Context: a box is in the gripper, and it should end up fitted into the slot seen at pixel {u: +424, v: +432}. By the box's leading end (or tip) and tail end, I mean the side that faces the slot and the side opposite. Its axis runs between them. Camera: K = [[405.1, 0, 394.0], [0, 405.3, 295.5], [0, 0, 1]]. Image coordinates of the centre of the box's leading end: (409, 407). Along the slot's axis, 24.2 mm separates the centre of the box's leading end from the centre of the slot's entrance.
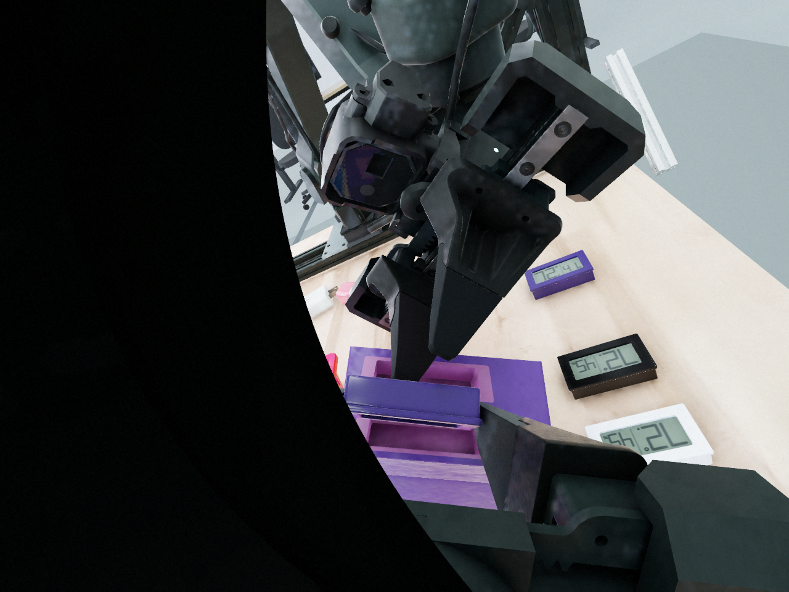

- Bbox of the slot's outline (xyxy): [365, 411, 483, 455]
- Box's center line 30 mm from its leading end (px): (411, 400)
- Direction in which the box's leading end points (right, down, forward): [0.01, 0.36, 0.93]
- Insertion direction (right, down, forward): [-0.04, 0.57, 0.82]
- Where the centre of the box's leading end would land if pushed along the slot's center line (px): (406, 423)
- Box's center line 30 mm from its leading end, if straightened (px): (414, 383)
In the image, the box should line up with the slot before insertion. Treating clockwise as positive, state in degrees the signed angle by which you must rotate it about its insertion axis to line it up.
-2°
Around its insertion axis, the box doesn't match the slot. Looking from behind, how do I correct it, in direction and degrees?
Counter-clockwise by 2°
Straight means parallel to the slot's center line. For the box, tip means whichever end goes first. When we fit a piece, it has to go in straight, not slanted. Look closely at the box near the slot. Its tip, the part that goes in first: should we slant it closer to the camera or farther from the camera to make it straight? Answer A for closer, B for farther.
A
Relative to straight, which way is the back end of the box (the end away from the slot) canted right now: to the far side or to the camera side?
Camera side
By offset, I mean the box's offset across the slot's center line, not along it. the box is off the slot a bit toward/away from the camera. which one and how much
away, 2.0 mm
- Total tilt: 14°
